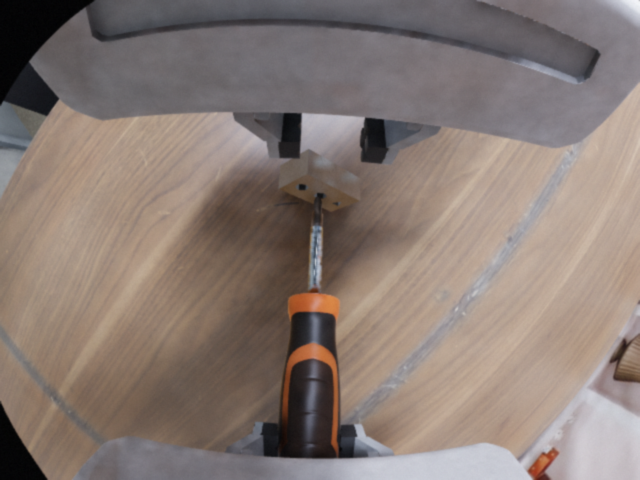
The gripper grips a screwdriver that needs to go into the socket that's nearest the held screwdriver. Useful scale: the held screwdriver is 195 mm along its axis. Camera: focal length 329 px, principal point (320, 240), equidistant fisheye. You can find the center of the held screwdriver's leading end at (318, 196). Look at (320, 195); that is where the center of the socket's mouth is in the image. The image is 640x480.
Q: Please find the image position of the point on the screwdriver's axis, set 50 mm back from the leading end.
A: (315, 263)
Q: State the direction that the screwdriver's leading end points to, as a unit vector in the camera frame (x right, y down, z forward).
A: [0.03, -0.92, 0.39]
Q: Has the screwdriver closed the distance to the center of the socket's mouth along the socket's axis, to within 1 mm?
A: yes
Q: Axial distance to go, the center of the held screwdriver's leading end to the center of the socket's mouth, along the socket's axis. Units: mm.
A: 0 mm
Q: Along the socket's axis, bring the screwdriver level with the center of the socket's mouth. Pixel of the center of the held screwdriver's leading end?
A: (318, 196)
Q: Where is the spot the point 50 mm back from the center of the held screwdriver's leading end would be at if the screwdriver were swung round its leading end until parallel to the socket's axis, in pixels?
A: (316, 265)
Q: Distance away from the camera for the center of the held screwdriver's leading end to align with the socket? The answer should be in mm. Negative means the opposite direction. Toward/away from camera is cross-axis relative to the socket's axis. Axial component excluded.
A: -2
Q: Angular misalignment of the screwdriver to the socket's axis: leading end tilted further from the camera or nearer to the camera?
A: further
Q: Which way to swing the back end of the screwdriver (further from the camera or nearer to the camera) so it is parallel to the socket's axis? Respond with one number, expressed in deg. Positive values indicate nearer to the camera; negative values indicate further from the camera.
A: -4
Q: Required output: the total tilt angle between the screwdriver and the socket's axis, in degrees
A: 4°
